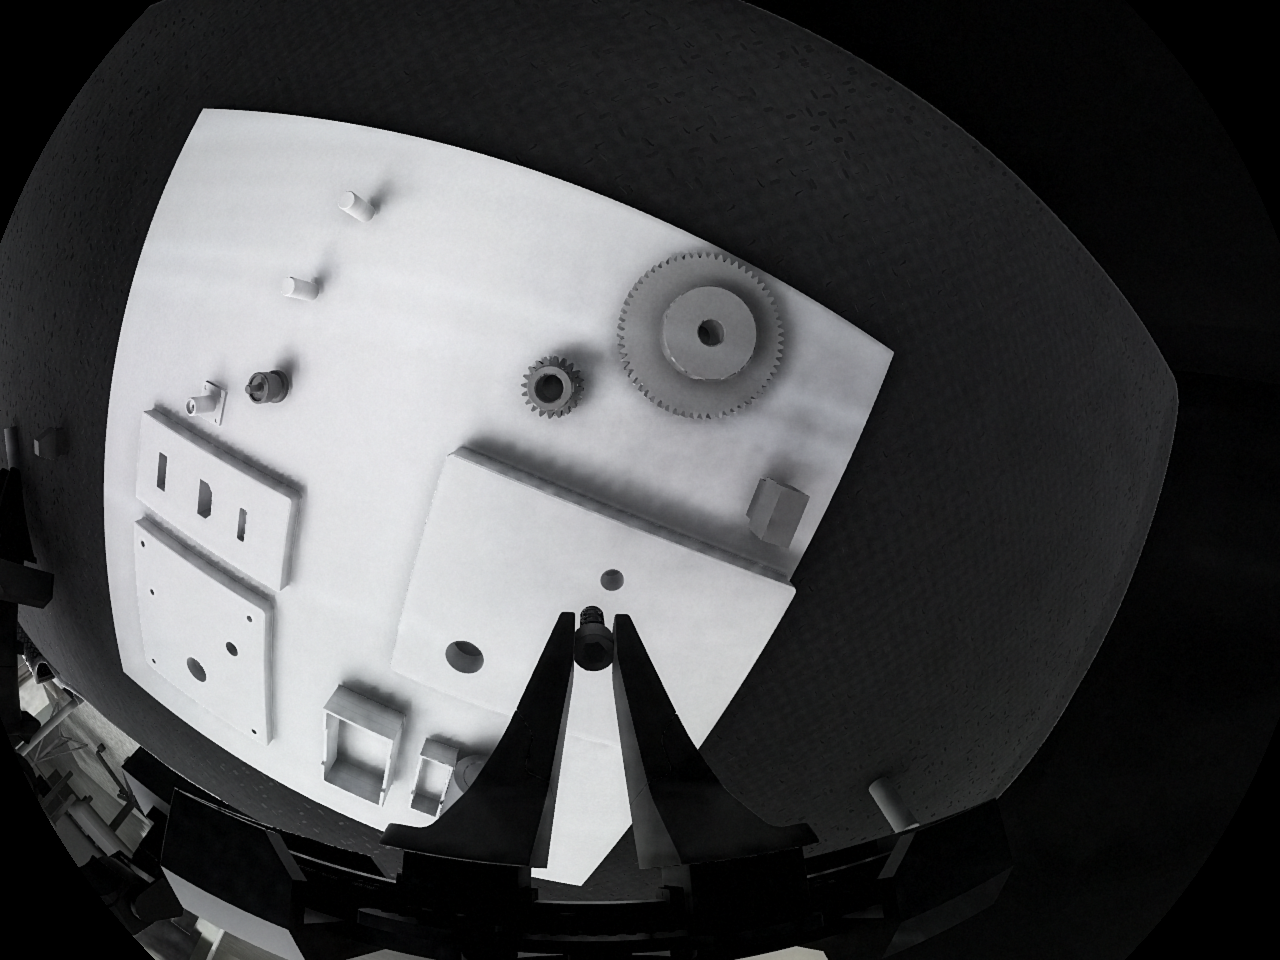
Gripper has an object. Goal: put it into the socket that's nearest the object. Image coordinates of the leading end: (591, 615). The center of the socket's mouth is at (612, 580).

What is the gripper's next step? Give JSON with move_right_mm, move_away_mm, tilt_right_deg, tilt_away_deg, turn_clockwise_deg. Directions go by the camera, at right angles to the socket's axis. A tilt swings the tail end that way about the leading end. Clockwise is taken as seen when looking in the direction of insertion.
{"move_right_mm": 8.2, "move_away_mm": -1.4, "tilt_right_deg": -1, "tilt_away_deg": 7, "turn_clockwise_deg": 0}
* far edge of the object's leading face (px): (592, 626)
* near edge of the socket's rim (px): (611, 569)
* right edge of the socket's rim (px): (624, 579)
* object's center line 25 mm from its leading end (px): (593, 648)
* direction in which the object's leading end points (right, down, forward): [-0.12, -0.10, 0.99]
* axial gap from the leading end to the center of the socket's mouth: 24.6 mm
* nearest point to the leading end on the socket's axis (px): (615, 610)
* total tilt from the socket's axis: 7°
